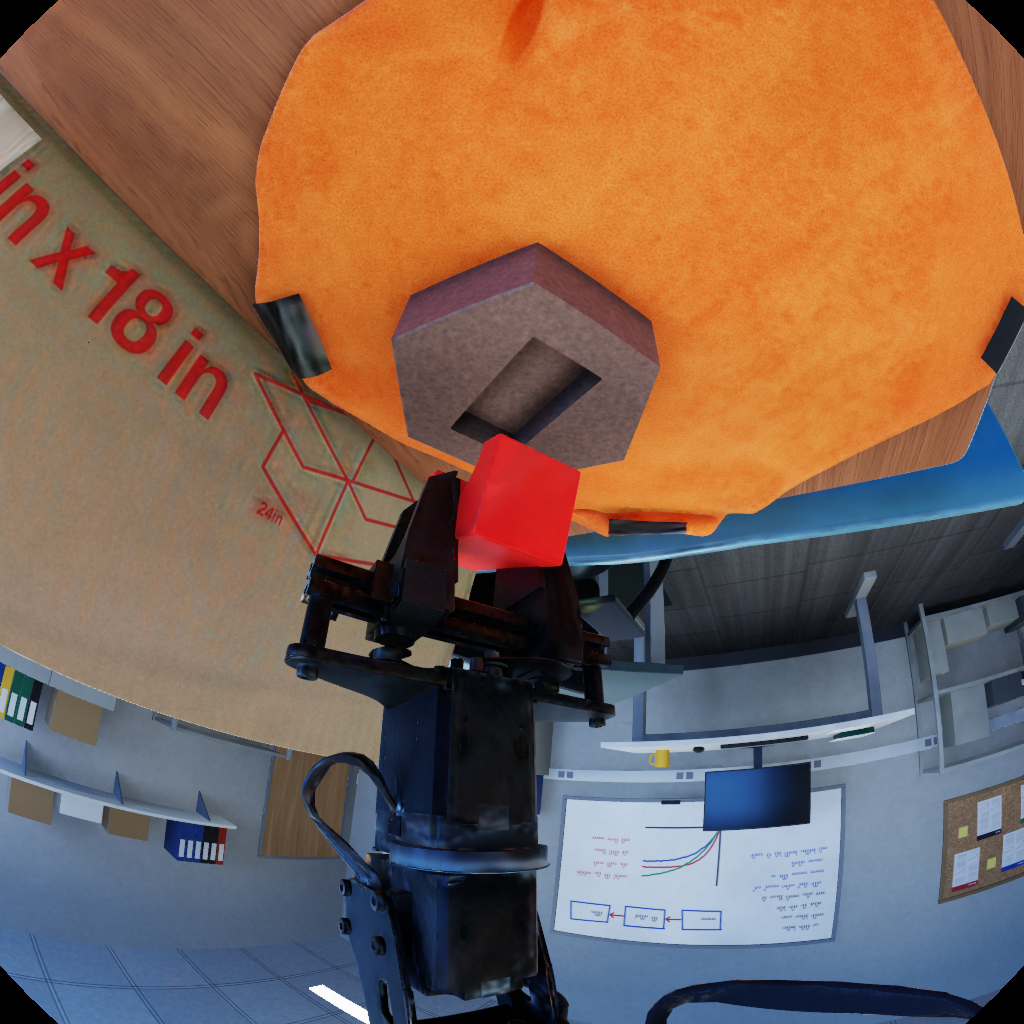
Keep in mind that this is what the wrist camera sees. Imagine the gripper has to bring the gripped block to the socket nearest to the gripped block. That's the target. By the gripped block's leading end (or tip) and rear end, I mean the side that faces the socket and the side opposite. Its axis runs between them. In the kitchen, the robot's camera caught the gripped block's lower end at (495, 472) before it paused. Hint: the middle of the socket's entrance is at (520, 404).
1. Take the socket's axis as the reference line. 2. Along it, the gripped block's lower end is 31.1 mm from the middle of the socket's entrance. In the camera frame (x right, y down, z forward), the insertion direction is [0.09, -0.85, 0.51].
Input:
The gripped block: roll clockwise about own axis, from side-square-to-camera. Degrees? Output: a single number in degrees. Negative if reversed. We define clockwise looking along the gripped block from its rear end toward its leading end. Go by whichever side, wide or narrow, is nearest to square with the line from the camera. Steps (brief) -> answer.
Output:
Across its leading end, its midline runs from (457, 456) to (530, 488)
Square to the camera, that would run from (453, 461) to (537, 483)
So it's rolled about 24° clockwise
Answer: 24
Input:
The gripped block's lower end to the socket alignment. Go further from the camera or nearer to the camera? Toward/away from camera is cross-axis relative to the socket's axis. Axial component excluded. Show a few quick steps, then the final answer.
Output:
Leading end at (495, 472), socket at (520, 404)
Gap along the axis ≈ 31.1 mm
Pushed straight in, it lands at (504, 406)
Its miss has a component of 3.4 px further from the camera
Scale that way ≈ 1.83 px/mm
Offset = 3.4 / 1.83 = 1.9 mm
Answer: Nearer
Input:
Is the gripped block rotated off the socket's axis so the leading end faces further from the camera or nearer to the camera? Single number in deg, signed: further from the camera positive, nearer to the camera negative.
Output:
-15
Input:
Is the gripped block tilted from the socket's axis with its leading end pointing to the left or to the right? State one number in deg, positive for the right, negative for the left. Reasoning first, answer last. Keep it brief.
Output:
Leading end at (495, 472)
20 mm back along its center line: (480, 528)
If it were straight, that would be at (488, 524)
The difference has a component of 7.6 px to the left
At about 3.13 px/mm, that's 7.6 / 3.13 = 2.4 mm
Its rear end leans asin(2.4 / 20) = 7° that way, so its leading end points to the right
Answer: 7
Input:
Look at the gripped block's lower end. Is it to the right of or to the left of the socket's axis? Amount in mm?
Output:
5.7 mm left
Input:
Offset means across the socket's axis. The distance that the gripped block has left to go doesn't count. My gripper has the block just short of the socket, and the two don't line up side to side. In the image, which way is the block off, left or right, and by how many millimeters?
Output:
Left, 5.7 mm
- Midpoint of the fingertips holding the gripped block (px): (481, 507)
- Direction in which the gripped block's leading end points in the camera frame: [0.23, -0.93, 0.28]
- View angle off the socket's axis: 46°
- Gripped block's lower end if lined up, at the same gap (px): (512, 471)
